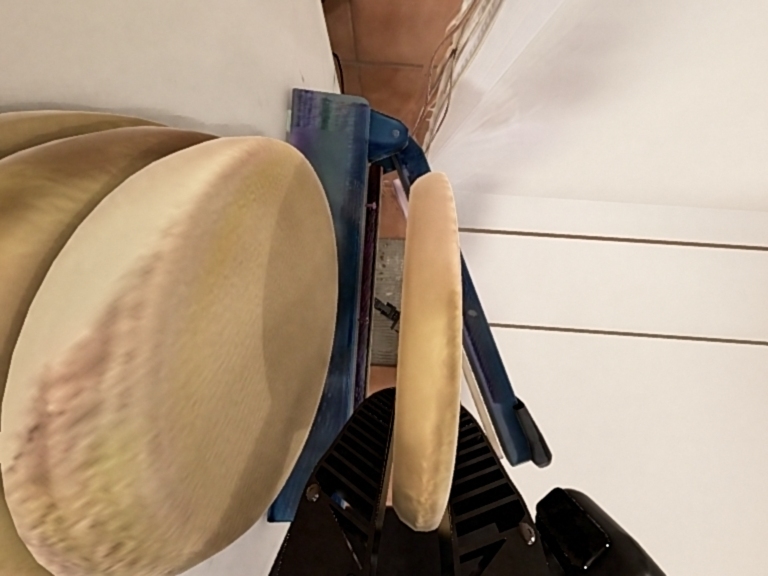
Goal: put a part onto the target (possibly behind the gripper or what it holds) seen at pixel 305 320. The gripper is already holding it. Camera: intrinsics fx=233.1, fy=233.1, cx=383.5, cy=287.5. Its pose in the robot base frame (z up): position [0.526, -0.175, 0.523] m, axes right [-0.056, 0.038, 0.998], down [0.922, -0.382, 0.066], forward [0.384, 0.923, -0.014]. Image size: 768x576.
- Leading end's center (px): (404, 327)
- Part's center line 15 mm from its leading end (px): (431, 329)
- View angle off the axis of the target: 71.4°
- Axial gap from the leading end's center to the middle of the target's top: 48.6 mm
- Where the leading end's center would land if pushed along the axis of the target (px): (316, 321)
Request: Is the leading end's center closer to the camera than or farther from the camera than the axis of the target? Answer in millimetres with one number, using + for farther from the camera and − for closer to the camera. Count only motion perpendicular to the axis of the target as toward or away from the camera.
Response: 18.5
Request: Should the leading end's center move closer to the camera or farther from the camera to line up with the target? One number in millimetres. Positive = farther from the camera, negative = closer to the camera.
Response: -18.5
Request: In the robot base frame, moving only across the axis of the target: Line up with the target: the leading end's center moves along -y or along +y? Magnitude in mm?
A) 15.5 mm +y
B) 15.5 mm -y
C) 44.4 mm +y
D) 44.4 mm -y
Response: B
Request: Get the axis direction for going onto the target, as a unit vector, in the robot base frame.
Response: [0.00, 0.00, -1.00]
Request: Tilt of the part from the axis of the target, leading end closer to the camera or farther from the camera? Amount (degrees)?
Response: Farther, 5.6°
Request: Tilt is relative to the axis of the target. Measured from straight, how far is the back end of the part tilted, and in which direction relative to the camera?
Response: 5.6°, toward the camera
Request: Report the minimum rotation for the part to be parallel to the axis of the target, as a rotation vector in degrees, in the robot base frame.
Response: [-5, 3, 0]
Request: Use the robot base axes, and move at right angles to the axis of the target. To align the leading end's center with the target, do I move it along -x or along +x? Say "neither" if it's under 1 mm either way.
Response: -x
